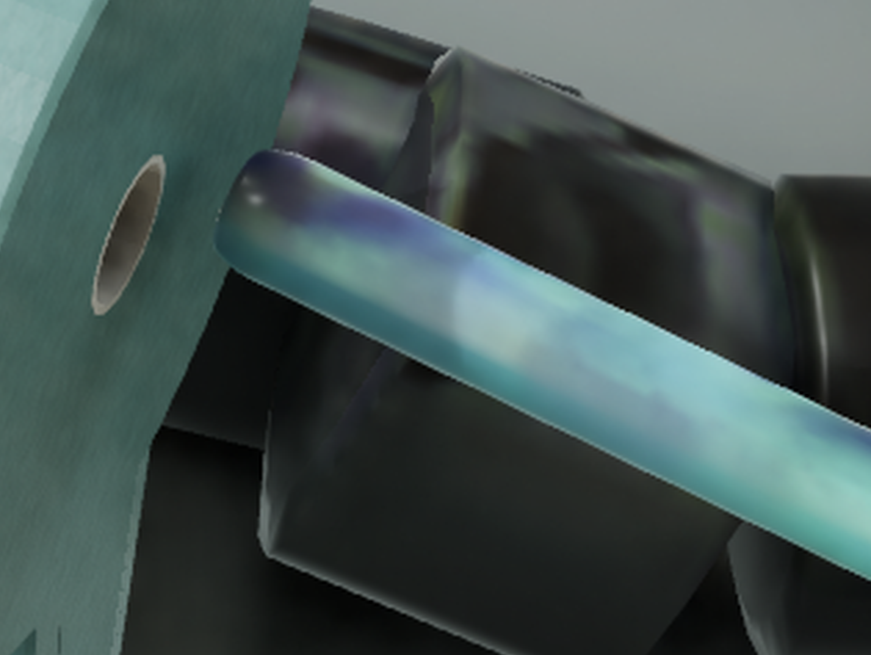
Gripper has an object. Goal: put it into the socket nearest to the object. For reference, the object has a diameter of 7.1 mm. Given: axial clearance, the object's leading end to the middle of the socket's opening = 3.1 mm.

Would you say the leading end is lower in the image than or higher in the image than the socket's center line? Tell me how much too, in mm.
Higher, 3.9 mm

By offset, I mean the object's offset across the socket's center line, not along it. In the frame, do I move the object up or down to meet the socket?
down

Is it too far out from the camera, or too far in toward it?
Too far out from the camera, 6.9 mm.

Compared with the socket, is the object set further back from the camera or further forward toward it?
Further back

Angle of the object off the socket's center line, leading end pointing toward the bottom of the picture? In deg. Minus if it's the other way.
-4

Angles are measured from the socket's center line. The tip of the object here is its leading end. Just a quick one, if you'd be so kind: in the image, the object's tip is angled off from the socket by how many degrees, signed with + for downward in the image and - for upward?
-4°

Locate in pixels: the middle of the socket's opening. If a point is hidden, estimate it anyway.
x=128, y=235

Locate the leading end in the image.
x=234, y=197

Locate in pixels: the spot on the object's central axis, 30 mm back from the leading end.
x=735, y=439

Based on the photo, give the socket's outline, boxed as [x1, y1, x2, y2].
[96, 163, 160, 306]

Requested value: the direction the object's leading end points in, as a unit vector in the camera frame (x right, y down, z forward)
[-0.88, -0.43, 0.21]

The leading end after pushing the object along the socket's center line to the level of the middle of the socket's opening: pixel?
x=183, y=177
